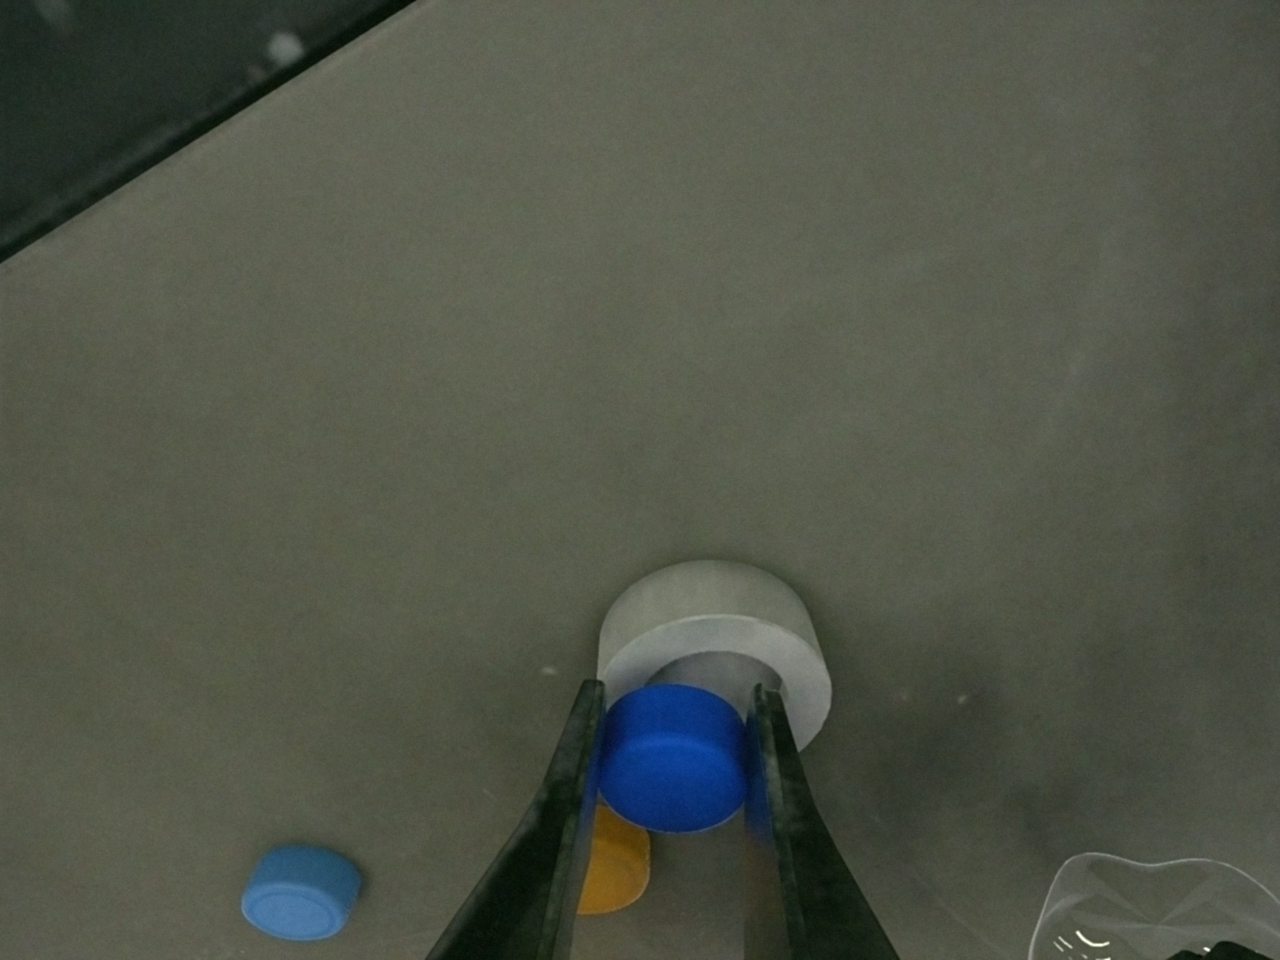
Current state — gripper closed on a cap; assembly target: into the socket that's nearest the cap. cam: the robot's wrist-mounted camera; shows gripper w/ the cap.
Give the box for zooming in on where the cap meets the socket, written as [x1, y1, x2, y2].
[450, 480, 910, 940]
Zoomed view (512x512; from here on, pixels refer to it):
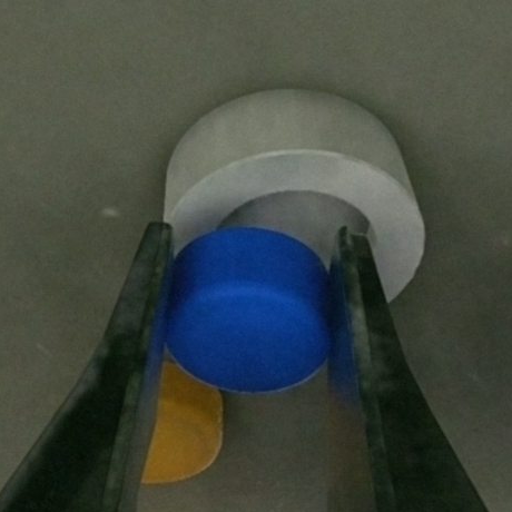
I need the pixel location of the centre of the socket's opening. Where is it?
[293, 252]
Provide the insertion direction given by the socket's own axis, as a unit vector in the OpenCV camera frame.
[0.00, -0.49, 0.87]
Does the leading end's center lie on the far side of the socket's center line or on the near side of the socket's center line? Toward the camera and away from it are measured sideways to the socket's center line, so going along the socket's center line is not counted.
near side
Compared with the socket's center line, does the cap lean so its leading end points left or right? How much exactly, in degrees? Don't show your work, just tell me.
right, 4°
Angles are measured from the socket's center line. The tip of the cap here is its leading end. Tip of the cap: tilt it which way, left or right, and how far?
4° to the left
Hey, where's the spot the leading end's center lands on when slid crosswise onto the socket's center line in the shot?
[298, 294]
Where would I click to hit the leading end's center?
[248, 283]
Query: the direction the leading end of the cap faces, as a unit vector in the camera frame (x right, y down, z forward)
[0.07, -0.50, 0.86]
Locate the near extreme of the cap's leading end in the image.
[242, 226]
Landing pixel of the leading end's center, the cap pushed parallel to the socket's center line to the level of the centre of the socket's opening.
[246, 242]
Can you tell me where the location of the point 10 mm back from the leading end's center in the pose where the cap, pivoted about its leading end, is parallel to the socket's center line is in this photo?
[251, 329]
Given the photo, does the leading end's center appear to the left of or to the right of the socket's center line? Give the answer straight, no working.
left
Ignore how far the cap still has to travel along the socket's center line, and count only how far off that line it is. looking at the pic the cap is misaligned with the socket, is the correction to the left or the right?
to the right
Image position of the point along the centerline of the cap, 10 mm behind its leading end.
[247, 329]
